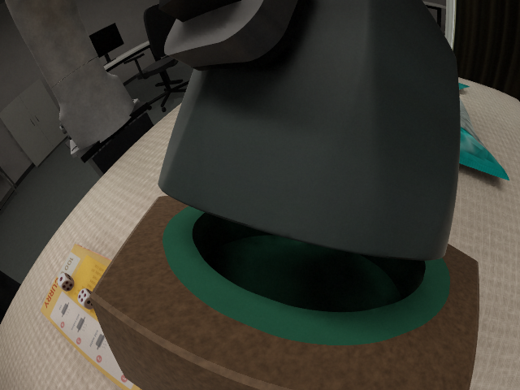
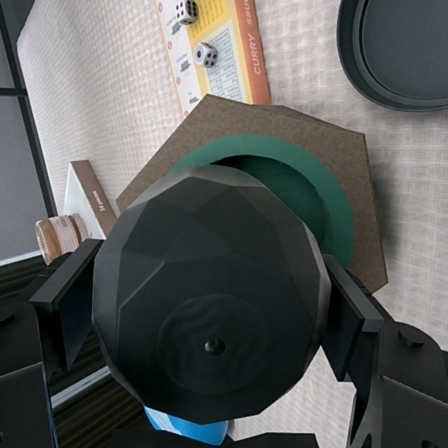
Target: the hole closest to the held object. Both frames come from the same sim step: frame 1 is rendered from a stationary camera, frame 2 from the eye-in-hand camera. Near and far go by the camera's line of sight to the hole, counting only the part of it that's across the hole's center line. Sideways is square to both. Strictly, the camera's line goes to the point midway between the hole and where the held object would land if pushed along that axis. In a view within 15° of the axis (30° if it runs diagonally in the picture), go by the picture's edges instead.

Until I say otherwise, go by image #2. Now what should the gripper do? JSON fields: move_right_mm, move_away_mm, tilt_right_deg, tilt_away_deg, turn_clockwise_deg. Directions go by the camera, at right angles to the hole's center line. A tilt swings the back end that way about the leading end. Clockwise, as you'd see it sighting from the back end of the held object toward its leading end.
{"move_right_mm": 13.6, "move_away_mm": -7.1, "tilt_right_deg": -12, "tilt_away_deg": 6, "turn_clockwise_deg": 0}
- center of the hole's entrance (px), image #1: [312, 231]
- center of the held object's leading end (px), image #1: [303, 212]
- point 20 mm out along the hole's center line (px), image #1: [323, 173]
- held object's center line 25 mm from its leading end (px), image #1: [322, 122]
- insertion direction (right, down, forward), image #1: [-0.10, 0.96, 0.26]
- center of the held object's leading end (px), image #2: [208, 248]
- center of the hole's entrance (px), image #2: [245, 240]
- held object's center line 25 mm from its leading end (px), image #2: [210, 271]
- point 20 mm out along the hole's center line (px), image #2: [240, 255]
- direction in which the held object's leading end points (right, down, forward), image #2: [-0.06, -0.25, 0.97]
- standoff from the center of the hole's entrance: 11 mm
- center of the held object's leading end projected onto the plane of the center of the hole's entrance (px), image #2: [213, 240]
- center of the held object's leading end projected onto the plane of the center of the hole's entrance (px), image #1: [296, 248]
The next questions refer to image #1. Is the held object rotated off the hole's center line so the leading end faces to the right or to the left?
left
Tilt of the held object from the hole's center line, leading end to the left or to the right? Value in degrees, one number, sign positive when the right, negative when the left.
-4.0
